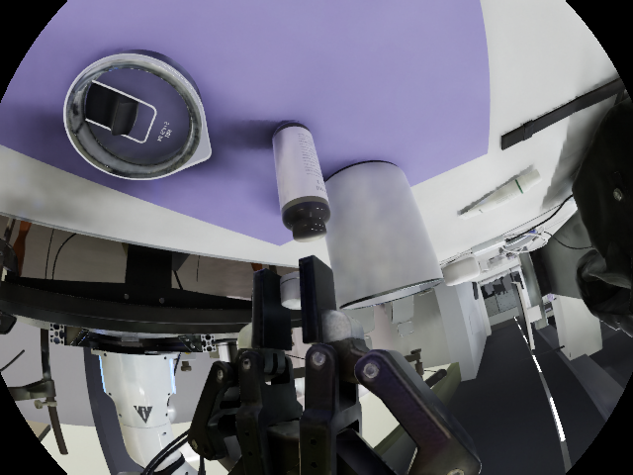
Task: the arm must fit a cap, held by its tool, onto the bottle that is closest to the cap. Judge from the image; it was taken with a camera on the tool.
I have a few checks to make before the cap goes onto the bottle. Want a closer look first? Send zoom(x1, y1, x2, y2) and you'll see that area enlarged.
zoom(230, 200, 330, 300)
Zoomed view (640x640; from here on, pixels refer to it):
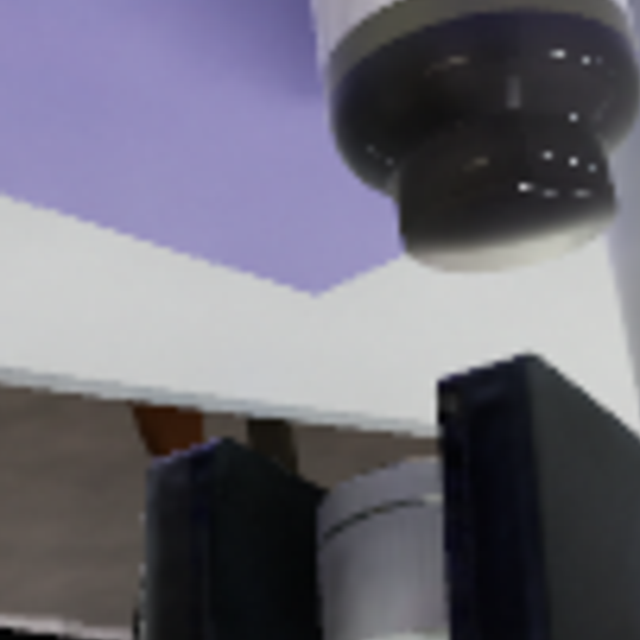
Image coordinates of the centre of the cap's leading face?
[453, 508]
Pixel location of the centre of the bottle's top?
[510, 228]
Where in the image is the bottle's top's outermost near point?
[506, 180]
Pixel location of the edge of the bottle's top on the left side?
[400, 247]
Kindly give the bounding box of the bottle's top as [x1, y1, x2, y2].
[403, 178, 616, 273]
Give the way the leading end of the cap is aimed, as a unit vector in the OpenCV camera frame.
[-0.08, -0.84, 0.53]
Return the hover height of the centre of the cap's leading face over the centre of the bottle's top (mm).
16
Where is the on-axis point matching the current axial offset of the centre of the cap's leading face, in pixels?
[548, 432]
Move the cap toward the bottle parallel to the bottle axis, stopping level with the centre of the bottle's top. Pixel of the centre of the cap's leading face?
[424, 327]
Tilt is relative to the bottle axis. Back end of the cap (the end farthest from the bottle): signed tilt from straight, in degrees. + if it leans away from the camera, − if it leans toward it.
-9°
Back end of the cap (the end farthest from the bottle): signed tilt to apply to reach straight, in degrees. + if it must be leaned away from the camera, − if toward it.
9°
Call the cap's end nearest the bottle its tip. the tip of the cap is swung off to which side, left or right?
right
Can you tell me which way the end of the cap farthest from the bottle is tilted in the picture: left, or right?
Left
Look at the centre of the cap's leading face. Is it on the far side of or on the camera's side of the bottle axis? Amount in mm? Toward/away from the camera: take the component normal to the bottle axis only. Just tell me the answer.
17 mm to the far side
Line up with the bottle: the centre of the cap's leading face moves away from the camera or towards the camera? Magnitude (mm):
17 mm towards
